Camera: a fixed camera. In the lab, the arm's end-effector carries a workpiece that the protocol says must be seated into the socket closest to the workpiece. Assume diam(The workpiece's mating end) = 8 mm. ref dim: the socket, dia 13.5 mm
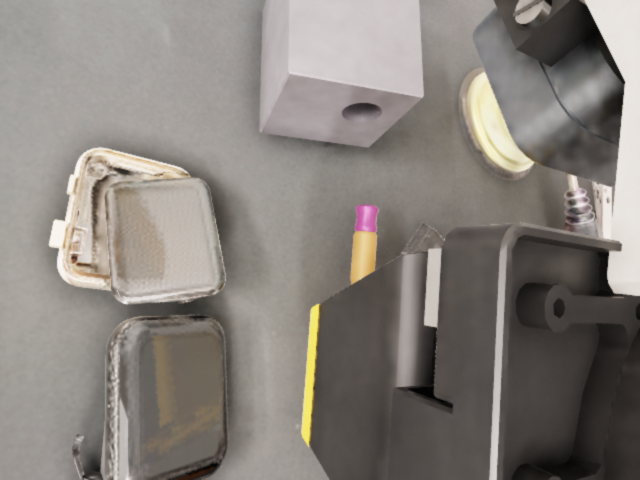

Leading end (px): (367, 206)
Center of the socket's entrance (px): (361, 112)
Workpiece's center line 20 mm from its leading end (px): (363, 264)
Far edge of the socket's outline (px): (361, 121)
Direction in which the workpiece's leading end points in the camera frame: [0.08, -0.99, 0.08]
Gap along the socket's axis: 30.0 mm
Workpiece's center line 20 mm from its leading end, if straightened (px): (368, 264)
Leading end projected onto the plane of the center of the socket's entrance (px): (365, 124)
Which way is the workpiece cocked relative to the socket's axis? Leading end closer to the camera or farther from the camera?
Closer
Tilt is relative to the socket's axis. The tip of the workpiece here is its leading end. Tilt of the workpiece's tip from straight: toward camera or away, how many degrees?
Toward, 7°
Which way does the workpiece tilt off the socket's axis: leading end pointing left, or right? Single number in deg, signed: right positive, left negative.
5
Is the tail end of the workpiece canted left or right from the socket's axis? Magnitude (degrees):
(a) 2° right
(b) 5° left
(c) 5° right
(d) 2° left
b
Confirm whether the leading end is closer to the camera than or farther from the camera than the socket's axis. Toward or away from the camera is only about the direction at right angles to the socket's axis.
Farther
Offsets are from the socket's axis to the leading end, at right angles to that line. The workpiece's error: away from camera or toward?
Away from the camera.
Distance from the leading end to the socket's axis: 9.2 mm
